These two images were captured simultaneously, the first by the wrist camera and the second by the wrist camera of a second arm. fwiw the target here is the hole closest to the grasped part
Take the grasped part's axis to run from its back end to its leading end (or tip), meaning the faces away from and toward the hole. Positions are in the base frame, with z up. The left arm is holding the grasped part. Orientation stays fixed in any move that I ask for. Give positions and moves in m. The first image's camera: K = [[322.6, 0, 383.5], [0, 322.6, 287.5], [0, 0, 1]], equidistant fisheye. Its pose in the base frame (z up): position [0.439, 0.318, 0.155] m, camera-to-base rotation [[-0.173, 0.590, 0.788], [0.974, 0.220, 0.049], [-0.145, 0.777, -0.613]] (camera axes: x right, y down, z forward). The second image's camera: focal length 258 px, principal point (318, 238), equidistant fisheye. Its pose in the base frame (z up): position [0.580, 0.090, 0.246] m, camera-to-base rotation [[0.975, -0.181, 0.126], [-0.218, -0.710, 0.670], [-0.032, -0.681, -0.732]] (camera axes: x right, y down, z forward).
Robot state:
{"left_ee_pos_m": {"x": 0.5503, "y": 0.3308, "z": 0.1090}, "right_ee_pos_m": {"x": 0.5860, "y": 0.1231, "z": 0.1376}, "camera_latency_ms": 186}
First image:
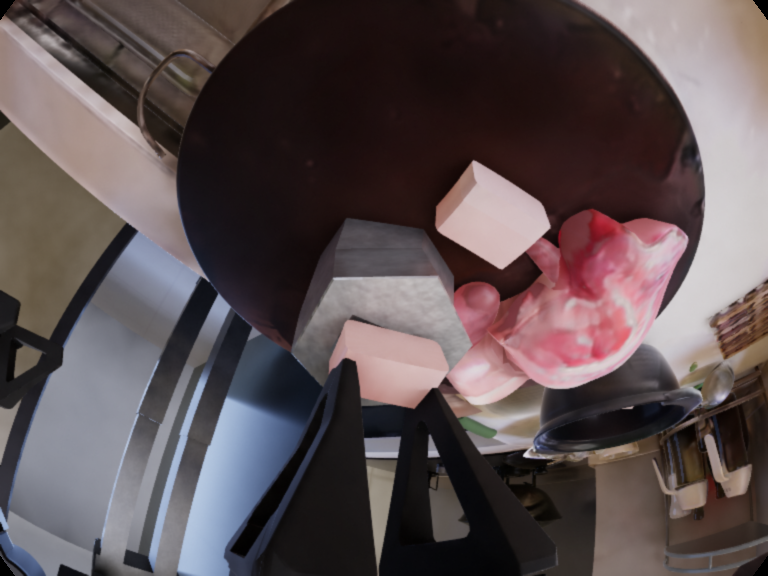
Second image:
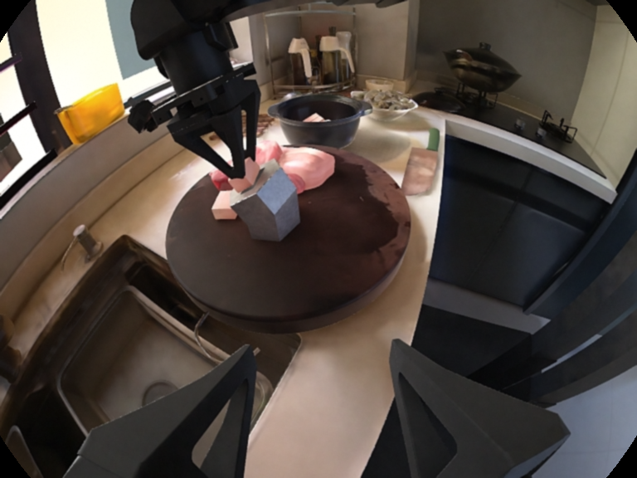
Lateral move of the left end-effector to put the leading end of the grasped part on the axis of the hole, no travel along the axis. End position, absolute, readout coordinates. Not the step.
{"x": 0.5525, "y": 0.3316, "z": 0.1100}
